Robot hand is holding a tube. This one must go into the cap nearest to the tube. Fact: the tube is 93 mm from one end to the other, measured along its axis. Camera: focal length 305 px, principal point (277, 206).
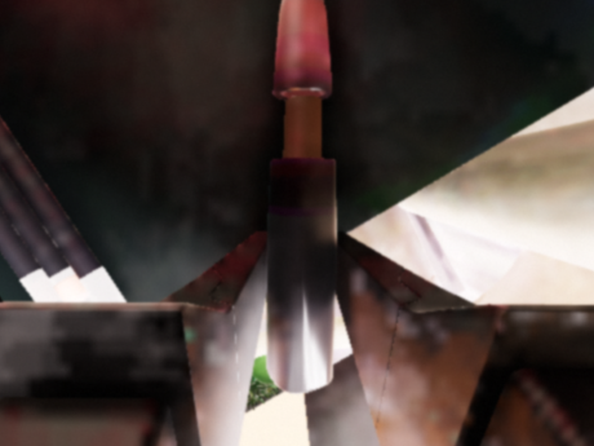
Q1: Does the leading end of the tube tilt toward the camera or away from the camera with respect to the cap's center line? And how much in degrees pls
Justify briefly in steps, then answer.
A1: Leading end at (303, 99)
50 mm back along its center line: (301, 253)
If it were straight, that would be at (301, 252)
The difference has a component of 0.6 px toward the camera
At about 0.74 px/mm, that's 0.6 / 0.74 = 0.8 mm
Its tail end leans asin(0.8 / 50) = 1° that way, so its leading end points away from the camera
Answer: away, 1 degree

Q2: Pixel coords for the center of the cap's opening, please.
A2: (302, 95)

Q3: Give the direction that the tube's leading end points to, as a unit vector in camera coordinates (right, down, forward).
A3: [0.01, -1.00, -0.08]

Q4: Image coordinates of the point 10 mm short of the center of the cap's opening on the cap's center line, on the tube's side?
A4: (302, 126)
